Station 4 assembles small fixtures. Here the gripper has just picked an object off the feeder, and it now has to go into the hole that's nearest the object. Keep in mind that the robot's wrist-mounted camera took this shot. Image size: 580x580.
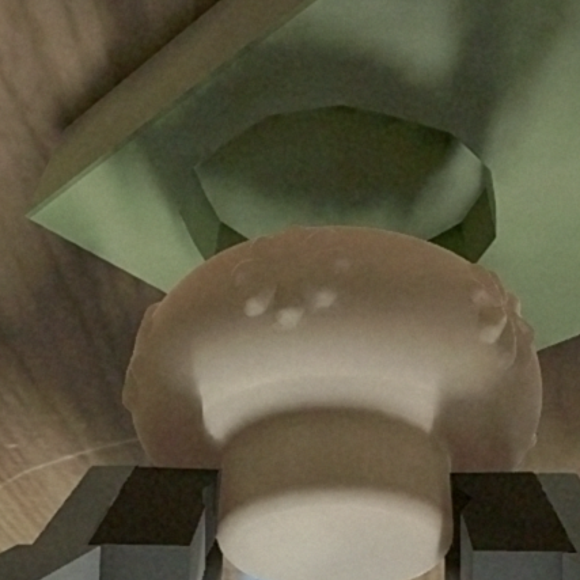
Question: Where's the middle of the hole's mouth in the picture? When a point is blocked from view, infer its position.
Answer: [341, 224]
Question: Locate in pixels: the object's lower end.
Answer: [338, 332]
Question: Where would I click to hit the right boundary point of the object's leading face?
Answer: [503, 333]
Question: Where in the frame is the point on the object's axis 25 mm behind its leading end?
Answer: [335, 530]
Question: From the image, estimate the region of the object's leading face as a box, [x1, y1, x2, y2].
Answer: [170, 217, 505, 419]
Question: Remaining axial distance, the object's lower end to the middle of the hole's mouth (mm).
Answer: 23.1 mm
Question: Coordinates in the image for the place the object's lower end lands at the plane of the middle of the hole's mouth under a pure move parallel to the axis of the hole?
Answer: [339, 204]
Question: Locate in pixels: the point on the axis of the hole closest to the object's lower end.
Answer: [340, 351]
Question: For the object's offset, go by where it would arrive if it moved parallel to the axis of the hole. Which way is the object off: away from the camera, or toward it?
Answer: toward
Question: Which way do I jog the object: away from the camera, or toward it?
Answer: away
